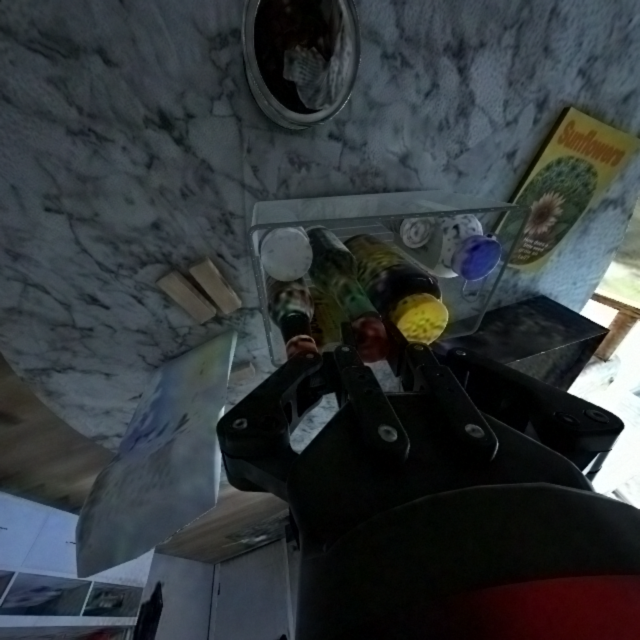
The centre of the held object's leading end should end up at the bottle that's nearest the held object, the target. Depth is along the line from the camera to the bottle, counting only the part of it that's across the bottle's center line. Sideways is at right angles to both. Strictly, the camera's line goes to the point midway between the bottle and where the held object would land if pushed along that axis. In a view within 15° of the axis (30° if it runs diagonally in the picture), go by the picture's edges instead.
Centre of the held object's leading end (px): (365, 331)
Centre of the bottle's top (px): (367, 323)
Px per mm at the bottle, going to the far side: 1.0
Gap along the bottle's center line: 9 mm
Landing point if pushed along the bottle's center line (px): (361, 323)
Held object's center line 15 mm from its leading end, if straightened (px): (374, 345)
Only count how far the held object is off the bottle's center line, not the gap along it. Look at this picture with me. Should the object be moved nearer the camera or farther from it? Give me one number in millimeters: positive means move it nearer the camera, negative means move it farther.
-3 mm
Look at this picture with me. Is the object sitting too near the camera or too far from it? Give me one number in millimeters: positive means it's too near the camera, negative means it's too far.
+3 mm
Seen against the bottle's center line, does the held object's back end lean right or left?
Left
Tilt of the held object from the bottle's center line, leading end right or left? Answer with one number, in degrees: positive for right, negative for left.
12
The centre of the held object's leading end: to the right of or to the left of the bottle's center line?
Left
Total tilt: 12°
